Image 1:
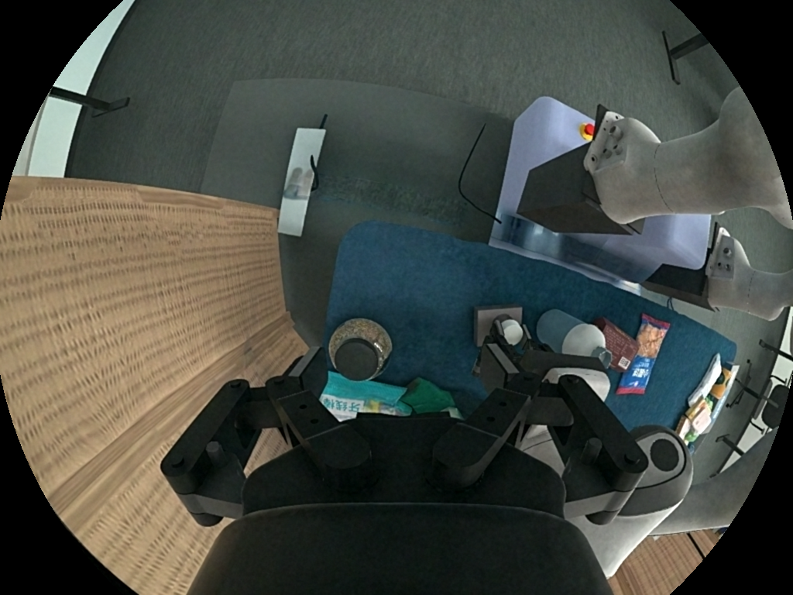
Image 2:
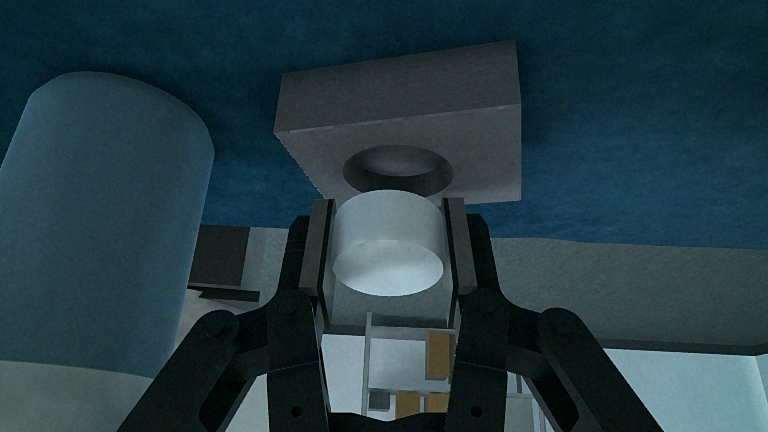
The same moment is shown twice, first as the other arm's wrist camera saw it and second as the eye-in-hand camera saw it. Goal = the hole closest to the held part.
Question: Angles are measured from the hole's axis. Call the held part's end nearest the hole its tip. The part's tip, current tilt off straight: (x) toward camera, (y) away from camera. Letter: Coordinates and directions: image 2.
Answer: y

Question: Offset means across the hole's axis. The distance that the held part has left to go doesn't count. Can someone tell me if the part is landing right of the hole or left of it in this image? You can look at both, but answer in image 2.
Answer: It's landing left of it.

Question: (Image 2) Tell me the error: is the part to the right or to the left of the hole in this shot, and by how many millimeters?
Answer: To the left, 2 millimeters

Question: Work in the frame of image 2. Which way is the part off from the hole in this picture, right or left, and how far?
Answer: Left, 2 mm
